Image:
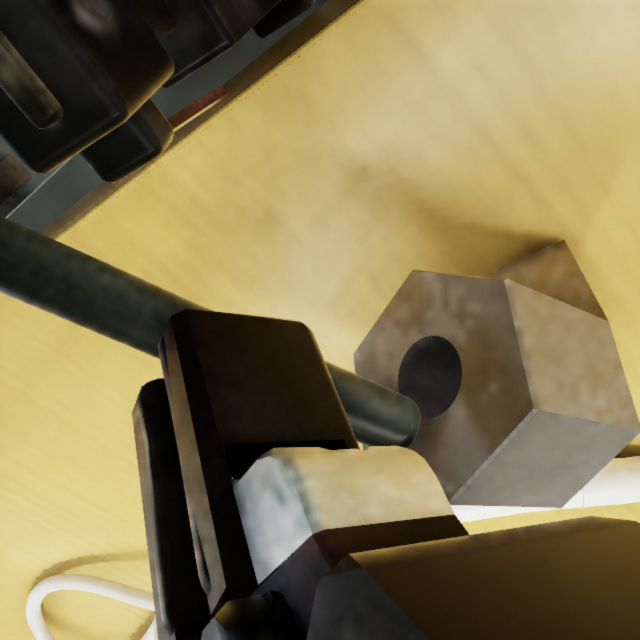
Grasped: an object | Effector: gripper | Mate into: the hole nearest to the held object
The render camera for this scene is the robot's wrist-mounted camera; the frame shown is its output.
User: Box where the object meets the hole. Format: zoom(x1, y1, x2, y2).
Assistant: zoom(210, 230, 570, 590)
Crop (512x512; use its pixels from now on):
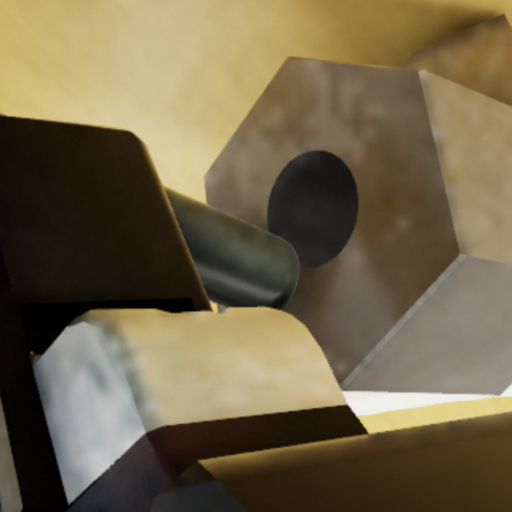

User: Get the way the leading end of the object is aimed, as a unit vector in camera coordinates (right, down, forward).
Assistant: [0.89, 0.41, 0.21]

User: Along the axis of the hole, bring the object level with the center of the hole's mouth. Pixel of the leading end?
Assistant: (306, 289)

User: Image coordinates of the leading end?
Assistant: (285, 286)

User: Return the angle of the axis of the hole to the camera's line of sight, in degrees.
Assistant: 42

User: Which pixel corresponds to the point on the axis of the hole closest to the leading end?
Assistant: (290, 204)

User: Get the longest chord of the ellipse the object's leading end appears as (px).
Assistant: 79

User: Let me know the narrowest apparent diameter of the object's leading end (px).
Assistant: 33

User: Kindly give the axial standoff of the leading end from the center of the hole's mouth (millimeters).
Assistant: 4

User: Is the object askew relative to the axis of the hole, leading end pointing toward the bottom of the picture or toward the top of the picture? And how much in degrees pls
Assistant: 13° down

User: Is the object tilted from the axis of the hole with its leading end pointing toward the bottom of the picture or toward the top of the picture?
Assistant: down

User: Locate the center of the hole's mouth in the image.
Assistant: (310, 208)

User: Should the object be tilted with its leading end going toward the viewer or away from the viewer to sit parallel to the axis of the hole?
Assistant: away

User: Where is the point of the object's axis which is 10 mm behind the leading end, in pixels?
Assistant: (211, 254)

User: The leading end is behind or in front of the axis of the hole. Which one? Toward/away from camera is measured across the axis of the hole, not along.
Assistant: in front

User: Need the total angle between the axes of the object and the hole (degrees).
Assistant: 26
